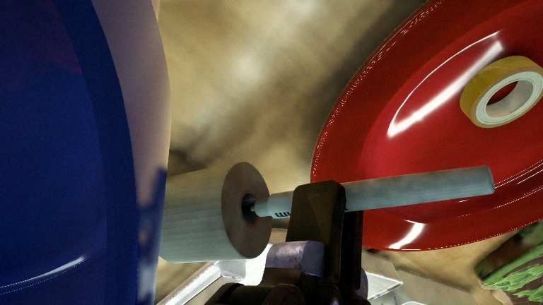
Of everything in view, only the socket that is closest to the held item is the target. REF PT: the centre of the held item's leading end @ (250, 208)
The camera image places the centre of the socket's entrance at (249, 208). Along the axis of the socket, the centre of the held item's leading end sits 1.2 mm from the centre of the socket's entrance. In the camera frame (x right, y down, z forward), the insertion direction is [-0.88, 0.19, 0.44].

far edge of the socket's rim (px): (257, 207)
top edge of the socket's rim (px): (248, 193)
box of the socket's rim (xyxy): [241, 193, 257, 224]
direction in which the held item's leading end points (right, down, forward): [-0.75, 0.20, 0.63]
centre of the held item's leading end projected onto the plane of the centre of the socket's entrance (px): (248, 209)
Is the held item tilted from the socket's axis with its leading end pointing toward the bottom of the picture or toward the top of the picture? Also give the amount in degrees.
0°
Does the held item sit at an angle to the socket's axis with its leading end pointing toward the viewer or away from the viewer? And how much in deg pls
13° away
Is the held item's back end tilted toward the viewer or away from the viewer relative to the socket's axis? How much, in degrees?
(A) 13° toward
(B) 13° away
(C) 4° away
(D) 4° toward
A
